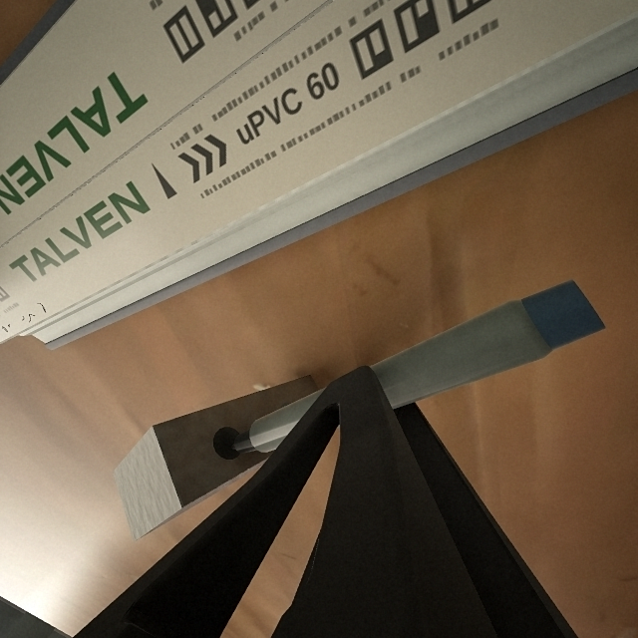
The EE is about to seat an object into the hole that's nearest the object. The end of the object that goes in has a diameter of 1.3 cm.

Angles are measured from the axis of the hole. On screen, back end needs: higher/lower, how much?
Higher, 9°
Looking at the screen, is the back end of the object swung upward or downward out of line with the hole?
downward
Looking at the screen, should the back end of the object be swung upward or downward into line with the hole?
upward
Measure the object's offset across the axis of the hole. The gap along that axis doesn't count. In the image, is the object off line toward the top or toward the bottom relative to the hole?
Toward the bottom
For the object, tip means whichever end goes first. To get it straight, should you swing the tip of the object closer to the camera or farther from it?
closer
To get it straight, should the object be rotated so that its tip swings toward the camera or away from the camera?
Toward the camera
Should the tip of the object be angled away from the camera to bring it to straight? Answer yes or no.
no
